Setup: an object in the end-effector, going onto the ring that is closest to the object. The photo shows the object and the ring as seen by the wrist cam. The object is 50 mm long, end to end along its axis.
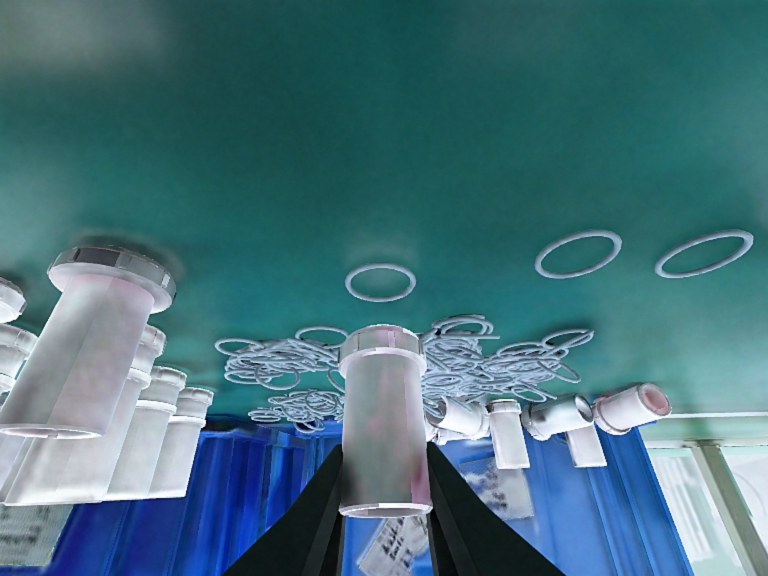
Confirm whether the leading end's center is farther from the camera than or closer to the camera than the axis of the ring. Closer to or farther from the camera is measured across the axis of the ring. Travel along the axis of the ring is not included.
farther

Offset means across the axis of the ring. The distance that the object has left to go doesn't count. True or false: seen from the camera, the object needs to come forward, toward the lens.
True

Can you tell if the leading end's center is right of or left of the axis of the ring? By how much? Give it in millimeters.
0 mm

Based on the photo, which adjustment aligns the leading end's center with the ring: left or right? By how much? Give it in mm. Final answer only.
0 mm

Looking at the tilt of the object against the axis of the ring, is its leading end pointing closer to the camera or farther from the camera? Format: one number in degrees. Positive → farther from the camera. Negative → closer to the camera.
9

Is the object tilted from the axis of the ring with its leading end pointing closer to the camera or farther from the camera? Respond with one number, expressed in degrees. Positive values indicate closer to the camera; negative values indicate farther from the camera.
-9

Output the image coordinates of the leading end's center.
(382, 343)

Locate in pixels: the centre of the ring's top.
(380, 285)

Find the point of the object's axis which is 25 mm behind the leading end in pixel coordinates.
(383, 414)

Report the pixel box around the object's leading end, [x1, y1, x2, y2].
[344, 323, 419, 361]

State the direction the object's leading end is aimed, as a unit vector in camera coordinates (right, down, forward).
[-0.02, -0.77, 0.64]

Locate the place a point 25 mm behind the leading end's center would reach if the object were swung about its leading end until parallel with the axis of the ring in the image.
(384, 417)

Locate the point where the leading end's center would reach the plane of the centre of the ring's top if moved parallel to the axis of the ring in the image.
(381, 306)
